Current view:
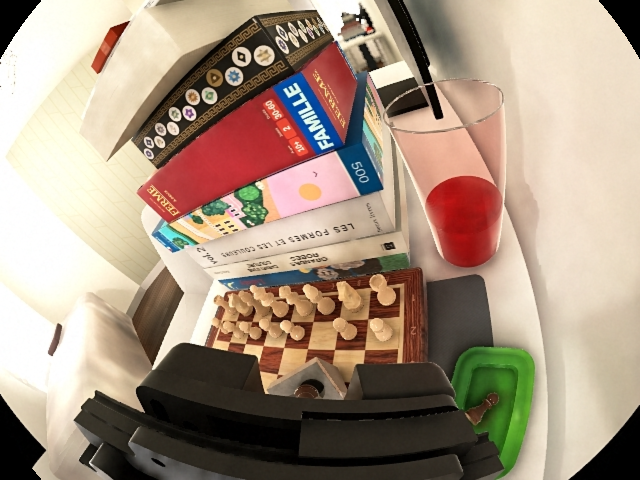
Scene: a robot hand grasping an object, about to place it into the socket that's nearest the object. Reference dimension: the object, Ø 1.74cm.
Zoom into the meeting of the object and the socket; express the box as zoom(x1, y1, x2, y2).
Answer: zoom(230, 350, 330, 450)
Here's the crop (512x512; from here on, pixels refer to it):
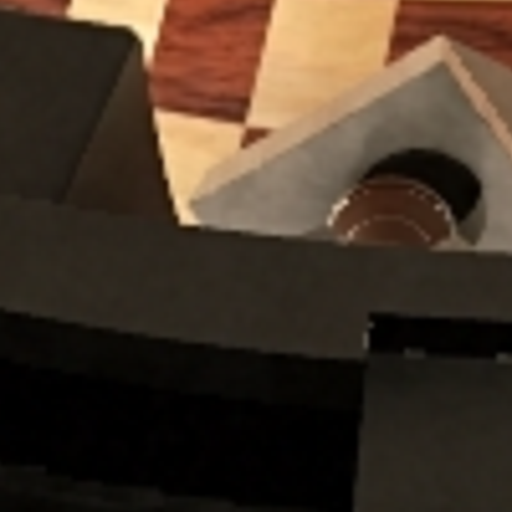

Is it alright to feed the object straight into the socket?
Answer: Not yet. Shift the object 3.8 mm right and 2.9 mm to the near side. Then guide it straight in.

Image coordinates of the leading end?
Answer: [391, 232]

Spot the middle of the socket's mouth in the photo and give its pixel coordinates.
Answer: [420, 210]

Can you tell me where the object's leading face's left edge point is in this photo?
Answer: [329, 227]

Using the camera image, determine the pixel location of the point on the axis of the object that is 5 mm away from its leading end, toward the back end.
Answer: [390, 243]

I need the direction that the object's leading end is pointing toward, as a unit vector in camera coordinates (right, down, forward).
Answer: [-0.02, 0.29, 0.96]

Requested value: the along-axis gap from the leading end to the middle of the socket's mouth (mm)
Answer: 2.2 mm

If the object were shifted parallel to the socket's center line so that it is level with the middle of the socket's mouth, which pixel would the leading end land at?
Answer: [392, 227]

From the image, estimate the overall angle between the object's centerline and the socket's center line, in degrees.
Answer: 1°
